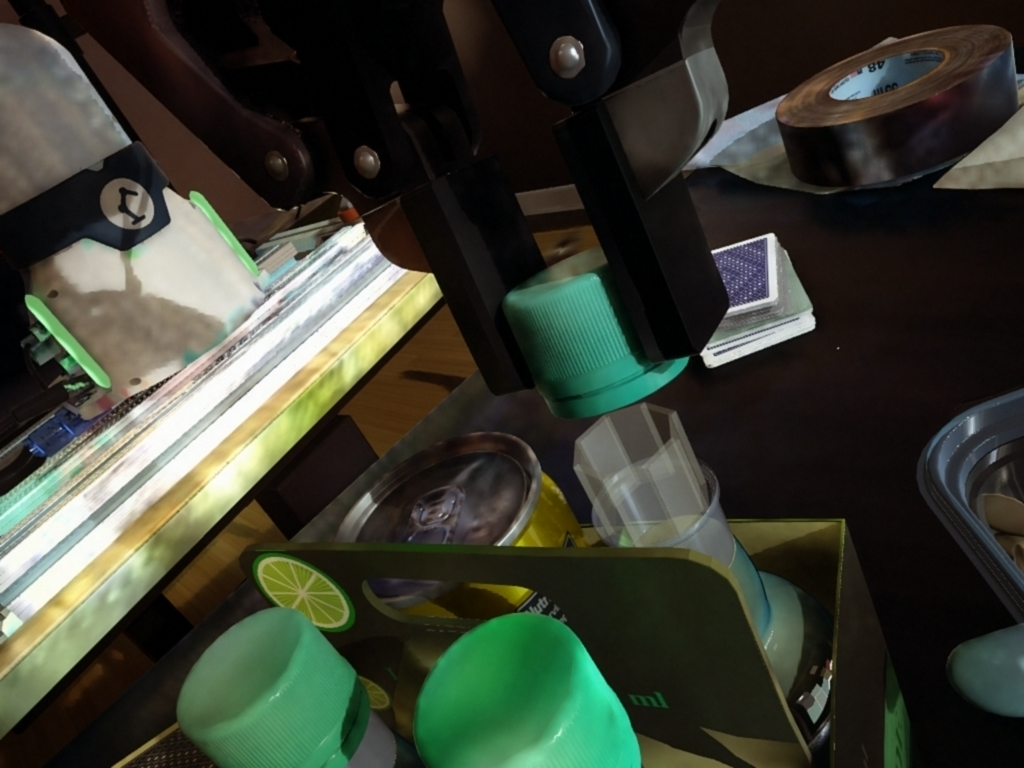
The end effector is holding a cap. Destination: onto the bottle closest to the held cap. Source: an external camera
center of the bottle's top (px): [624, 439]
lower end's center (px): [618, 382]
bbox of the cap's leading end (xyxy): [551, 347, 689, 420]
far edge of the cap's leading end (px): [608, 363]
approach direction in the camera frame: [0.42, 0.78, 0.46]
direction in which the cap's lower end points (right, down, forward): [0.42, 0.87, 0.26]
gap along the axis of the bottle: 11.8 mm
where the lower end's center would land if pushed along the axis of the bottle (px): [642, 434]

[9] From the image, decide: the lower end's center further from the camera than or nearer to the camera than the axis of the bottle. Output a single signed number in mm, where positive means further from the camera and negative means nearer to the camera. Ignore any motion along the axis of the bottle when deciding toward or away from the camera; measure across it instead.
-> -0.9

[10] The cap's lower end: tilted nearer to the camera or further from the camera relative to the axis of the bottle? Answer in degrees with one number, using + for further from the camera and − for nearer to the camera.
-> -13

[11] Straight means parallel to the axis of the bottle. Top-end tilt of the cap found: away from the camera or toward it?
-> The top end is tilted 13° away from the camera.
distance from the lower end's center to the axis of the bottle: 3.4 mm
